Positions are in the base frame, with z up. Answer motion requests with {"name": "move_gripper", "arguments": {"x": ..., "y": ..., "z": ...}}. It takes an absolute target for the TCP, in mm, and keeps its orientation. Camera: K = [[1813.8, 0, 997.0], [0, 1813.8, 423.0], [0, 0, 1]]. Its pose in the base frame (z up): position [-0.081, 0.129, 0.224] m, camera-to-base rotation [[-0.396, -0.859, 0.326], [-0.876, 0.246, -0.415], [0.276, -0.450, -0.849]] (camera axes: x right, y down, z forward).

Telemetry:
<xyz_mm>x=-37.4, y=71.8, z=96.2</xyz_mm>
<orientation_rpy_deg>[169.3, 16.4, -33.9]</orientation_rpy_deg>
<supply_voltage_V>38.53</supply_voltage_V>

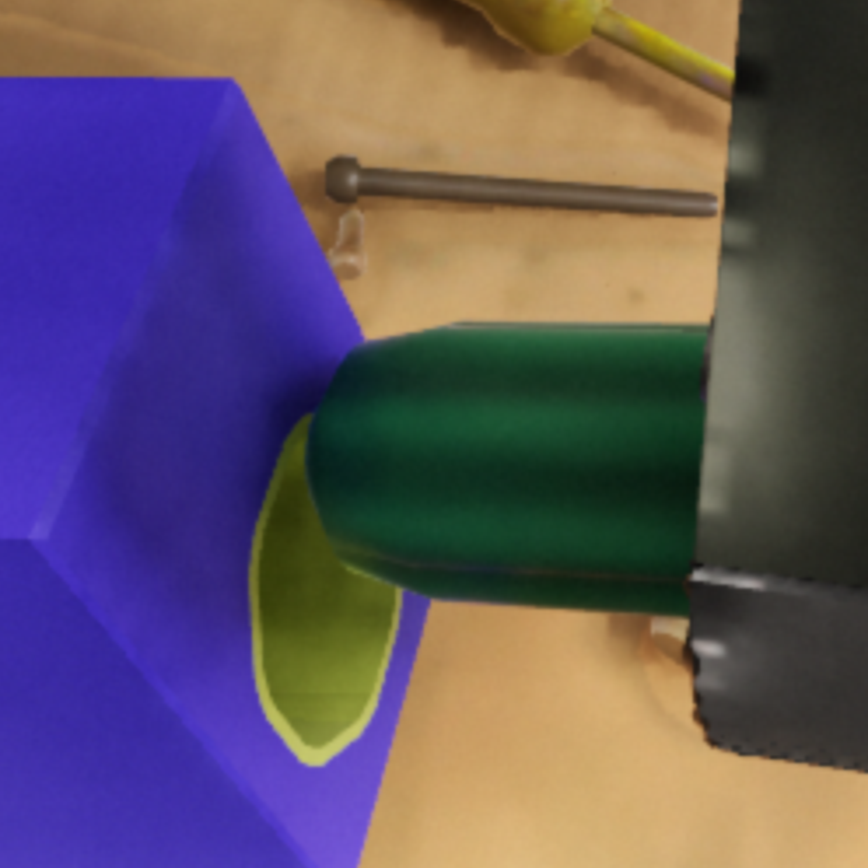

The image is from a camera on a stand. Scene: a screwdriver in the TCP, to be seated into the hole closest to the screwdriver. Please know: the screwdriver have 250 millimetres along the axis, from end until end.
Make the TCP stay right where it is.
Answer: {"name": "move_gripper", "arguments": {"x": -37.4, "y": 71.8, "z": 96.2}}
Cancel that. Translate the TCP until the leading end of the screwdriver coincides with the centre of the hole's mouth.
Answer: {"name": "move_gripper", "arguments": {"x": -44.6, "y": 73.9, "z": 87.1}}
